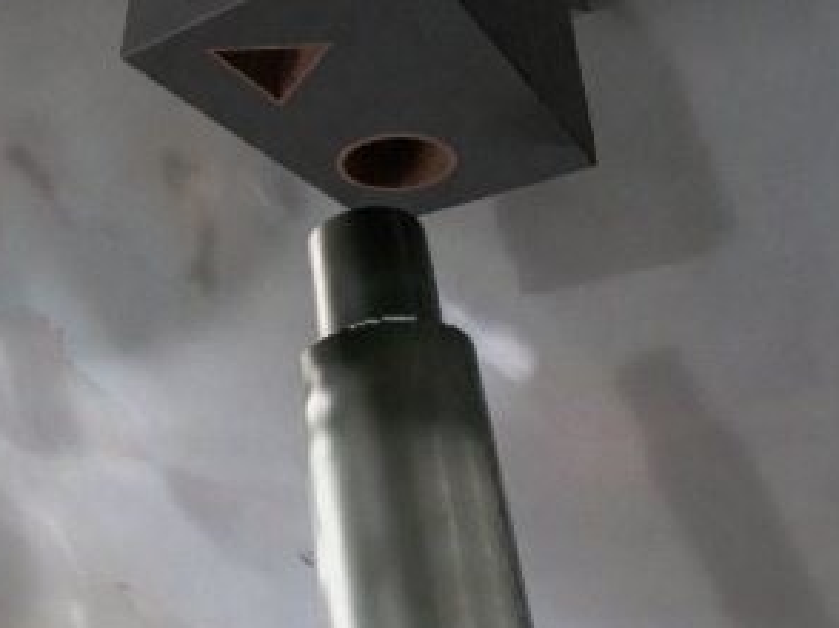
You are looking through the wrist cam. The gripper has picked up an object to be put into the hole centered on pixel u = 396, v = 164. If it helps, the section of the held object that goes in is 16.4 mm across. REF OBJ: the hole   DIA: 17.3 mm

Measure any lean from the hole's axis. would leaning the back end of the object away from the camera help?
yes

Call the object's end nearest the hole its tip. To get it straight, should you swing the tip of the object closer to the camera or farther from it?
closer

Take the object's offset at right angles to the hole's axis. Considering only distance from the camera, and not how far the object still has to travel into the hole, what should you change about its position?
Move it farther from the camera

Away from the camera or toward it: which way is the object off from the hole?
toward

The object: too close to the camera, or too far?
Too close

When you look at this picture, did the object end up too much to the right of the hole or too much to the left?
left

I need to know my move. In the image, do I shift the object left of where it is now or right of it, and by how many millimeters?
Right of it, 5 mm

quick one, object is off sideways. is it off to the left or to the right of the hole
to the left

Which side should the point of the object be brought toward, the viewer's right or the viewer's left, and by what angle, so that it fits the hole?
The viewer's right, 6°

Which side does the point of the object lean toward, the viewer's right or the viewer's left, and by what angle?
The viewer's left, 6°

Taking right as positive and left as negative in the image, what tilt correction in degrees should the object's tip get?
6°
